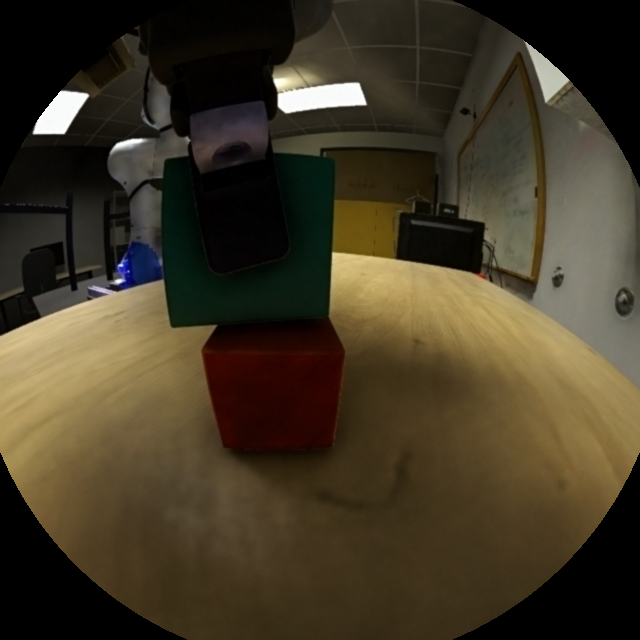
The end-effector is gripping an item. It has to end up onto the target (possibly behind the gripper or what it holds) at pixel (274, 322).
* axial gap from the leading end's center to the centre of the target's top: 2 mm
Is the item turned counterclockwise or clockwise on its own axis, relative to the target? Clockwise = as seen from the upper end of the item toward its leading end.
counterclockwise
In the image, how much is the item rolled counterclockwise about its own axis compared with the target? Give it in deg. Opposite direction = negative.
9
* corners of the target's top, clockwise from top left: [230, 304], [325, 305], [347, 349], [197, 349]
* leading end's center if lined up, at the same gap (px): [274, 317]
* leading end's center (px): [249, 302]
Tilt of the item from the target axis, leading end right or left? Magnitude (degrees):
right, 1°
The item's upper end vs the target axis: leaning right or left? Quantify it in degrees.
left, 1°
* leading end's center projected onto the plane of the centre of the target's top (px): [249, 306]
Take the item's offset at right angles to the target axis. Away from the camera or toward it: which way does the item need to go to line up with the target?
toward
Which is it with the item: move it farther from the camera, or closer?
Move it closer to the camera, 19 mm.
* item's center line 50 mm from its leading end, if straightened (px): [251, 173]
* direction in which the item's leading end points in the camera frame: [-0.03, 0.94, 0.33]
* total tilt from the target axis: 2°
